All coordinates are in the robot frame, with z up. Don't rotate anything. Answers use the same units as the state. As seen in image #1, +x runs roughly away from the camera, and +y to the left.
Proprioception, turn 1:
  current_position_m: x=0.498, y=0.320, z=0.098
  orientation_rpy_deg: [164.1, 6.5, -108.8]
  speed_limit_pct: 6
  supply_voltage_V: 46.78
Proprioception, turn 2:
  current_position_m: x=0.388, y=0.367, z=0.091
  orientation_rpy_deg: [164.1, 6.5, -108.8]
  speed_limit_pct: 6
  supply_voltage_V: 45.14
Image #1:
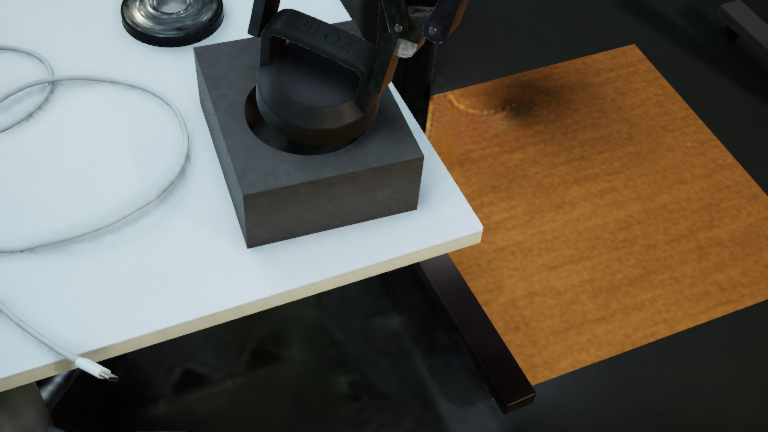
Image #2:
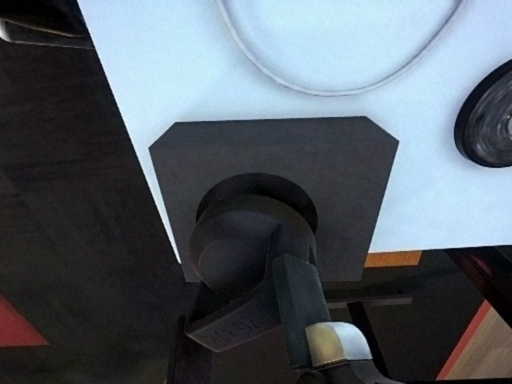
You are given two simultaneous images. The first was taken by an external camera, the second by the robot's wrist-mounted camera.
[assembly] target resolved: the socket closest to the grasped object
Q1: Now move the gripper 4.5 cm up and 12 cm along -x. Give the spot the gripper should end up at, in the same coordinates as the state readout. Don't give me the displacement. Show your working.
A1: Now at x=0.388, y=0.367, z=0.091
Move by x=-0.120, y=0.000, z=0.045
x: 0.388 - 0.120 = 0.268
y: 0.367 + 0.000 = 0.367
z: 0.091 + 0.045 = 0.136
=> x=0.268, y=0.367, z=0.136

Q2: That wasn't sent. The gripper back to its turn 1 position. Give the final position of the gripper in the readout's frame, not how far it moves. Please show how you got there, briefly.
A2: Now at x=0.388, y=0.367, z=0.091
Move by x=0.110, y=-0.047, z=0.007
x: 0.388 + 0.110 = 0.498
y: 0.367 - 0.047 = 0.320
z: 0.091 + 0.007 = 0.098
=> x=0.498, y=0.320, z=0.098

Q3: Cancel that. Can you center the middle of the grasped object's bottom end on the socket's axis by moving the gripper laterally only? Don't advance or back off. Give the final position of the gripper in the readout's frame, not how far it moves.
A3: x=0.387, y=0.373, z=0.091
